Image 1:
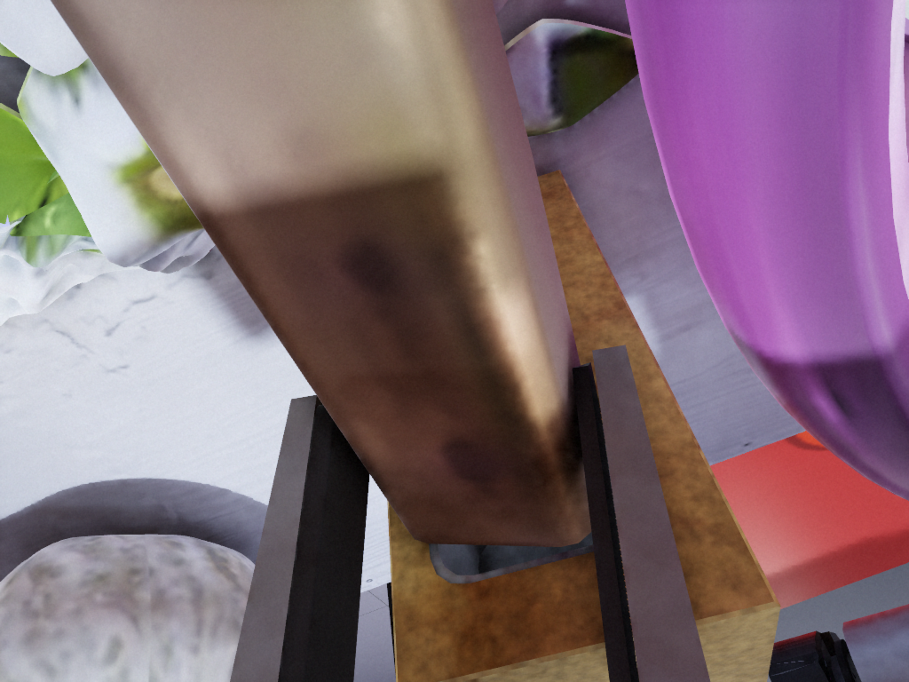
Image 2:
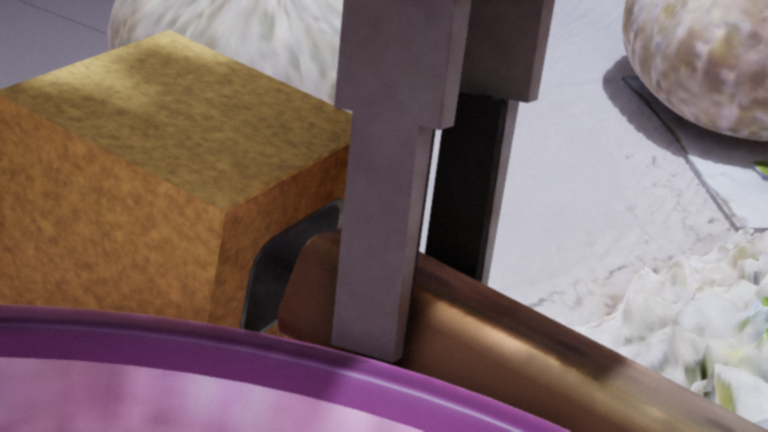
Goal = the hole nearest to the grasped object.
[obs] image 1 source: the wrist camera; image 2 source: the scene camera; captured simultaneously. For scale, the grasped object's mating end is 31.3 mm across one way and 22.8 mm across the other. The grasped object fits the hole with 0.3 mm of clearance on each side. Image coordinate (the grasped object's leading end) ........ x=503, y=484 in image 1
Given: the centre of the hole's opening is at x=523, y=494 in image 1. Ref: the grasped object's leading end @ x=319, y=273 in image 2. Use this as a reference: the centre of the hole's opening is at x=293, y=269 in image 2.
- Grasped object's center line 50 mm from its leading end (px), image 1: x=396, y=246
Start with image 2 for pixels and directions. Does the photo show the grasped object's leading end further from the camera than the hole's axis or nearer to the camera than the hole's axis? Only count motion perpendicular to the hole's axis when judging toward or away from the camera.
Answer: Further
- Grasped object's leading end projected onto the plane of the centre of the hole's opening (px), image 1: x=510, y=500
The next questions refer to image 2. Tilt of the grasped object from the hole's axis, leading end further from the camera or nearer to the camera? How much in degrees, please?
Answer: Nearer, 1°
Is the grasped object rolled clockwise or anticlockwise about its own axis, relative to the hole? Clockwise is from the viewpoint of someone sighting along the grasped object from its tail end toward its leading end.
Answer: Clockwise
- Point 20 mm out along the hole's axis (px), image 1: x=496, y=425
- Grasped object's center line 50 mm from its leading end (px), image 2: x=527, y=382
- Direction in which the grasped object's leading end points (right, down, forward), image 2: [-0.84, -0.42, 0.34]
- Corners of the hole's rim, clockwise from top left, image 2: x=257, y=250, x=343, y=197, x=324, y=285, x=240, y=345
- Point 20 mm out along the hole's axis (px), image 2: x=372, y=310
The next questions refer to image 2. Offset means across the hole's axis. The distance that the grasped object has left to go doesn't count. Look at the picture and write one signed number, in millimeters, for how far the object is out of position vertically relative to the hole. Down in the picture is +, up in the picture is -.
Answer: -2 mm
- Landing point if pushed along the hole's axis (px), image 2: x=300, y=263
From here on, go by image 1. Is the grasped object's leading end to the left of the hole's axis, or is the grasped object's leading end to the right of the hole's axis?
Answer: Left
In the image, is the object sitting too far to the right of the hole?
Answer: No
